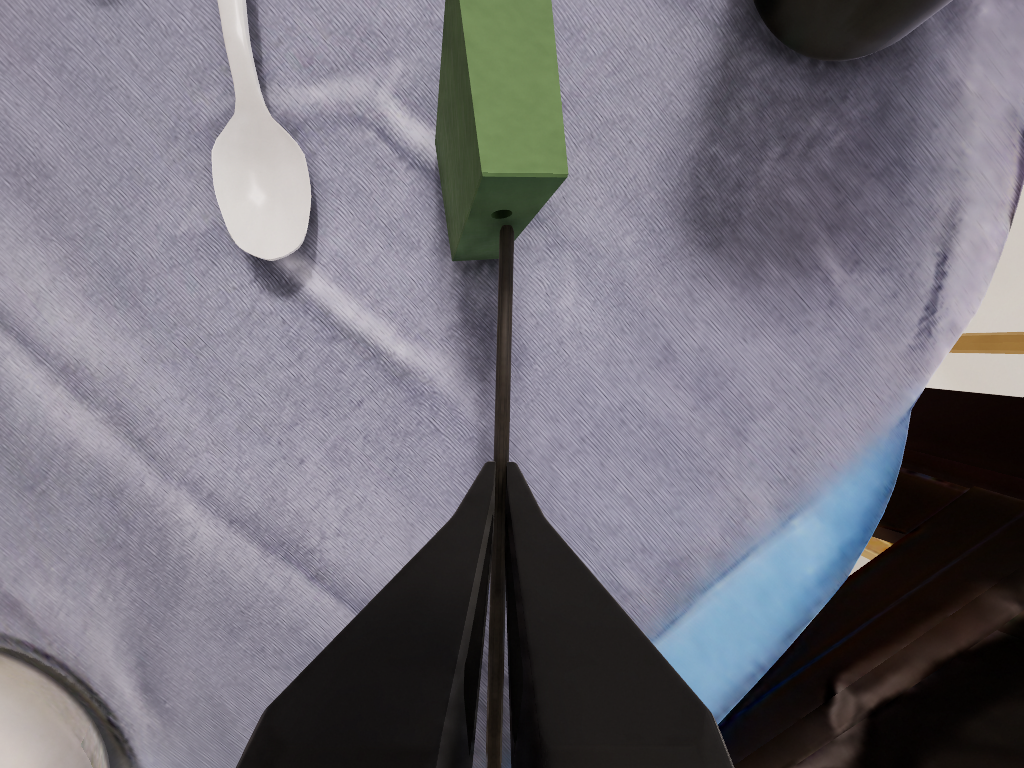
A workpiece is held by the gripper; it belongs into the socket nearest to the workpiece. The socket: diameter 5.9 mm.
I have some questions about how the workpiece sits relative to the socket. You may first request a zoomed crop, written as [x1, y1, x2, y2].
[430, 180, 580, 330]
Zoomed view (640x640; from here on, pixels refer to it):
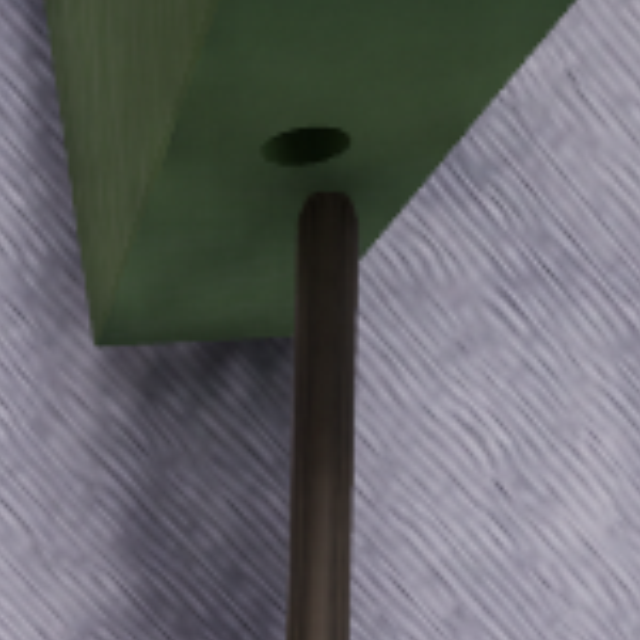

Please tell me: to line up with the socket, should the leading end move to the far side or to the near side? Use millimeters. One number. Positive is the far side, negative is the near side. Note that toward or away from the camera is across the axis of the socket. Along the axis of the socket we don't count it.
-8.1

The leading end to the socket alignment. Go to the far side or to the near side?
Near side

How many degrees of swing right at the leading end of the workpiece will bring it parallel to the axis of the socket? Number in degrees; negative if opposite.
-9

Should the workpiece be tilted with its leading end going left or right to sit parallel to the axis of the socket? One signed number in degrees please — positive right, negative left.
-9
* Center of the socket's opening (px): (305, 146)
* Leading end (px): (328, 199)
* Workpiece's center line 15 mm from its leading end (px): (323, 419)
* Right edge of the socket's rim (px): (351, 140)
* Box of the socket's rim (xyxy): [259, 126, 351, 165]
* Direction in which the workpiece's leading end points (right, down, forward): [0.03, -0.99, -0.14]
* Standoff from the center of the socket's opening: 0.6 mm
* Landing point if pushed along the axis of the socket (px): (327, 189)
